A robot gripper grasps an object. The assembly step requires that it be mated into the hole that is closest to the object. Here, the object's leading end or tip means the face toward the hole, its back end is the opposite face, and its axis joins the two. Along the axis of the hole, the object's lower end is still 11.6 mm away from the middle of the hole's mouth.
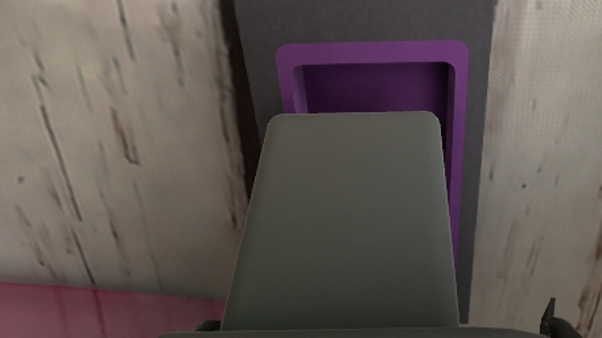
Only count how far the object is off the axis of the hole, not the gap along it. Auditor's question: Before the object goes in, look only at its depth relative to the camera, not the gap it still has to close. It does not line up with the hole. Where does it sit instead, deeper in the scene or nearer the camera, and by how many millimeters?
Nearer the camera, 2 mm
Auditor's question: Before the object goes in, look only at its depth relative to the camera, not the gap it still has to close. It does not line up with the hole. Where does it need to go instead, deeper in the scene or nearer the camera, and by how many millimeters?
Deeper in the scene, 2 mm
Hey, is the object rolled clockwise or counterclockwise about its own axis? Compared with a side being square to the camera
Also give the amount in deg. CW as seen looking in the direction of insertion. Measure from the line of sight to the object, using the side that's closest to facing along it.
Counterclockwise, 5 degrees
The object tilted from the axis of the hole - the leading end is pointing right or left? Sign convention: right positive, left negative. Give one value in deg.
-1
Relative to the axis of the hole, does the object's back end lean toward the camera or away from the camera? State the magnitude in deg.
Away, 10 degrees
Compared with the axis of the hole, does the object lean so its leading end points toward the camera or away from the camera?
Toward
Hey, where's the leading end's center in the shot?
[363, 210]
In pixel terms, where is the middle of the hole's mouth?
[378, 185]
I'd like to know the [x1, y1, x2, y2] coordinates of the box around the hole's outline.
[288, 61, 456, 278]
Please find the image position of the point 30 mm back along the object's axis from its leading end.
[358, 331]
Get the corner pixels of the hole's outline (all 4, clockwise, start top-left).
[288, 64], [456, 61], [446, 277], [319, 278]
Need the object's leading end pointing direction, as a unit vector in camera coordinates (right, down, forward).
[0.00, -0.67, 0.74]
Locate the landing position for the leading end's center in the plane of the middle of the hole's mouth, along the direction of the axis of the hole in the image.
[365, 179]
